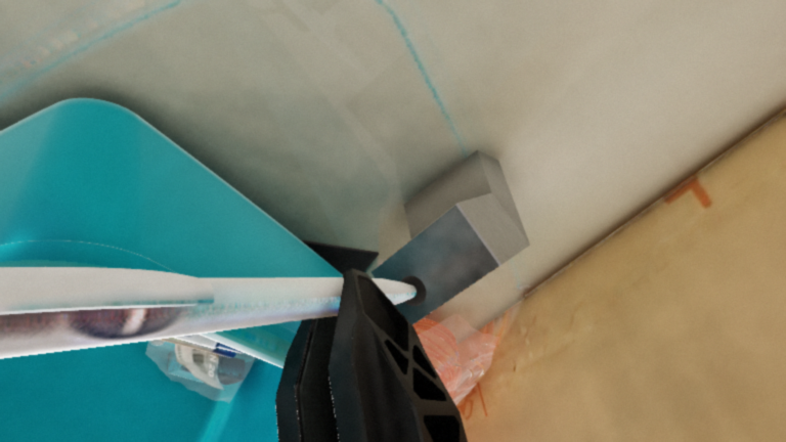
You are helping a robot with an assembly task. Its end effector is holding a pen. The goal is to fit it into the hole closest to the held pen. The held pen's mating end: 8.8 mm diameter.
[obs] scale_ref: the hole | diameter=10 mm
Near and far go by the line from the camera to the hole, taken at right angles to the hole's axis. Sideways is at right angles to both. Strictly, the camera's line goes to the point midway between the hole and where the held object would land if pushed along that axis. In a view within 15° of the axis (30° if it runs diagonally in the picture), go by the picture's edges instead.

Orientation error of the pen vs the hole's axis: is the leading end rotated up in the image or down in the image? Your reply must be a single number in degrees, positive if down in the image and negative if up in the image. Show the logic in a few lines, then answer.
Leading end at (412, 291)
50 mm back along its center line: (297, 298)
If it were straight, that would be at (313, 347)
The difference has a component of 50.1 px up in the image
At about 4.32 px/mm, that's 50.1 / 4.32 = 11.6 mm
Its tail end leans asin(11.6 / 50) = 13° that way, so its leading end points down in the image
=> +13
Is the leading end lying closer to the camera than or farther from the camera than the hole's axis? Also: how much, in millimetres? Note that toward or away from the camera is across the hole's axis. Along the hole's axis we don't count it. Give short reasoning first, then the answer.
Leading end at (412, 291), hole at (412, 291)
Gap along the axis ≈ 3.9 mm
Pushed straight in, it lands at (417, 288)
Its miss has a component of 6.2 px closer to the camera
Scale that way ≈ 2.67 px/mm
Offset = 6.2 / 2.67 = 2.3 mm
=> closer, 2.3 mm
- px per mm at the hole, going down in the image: 3.1
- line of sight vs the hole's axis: 32°
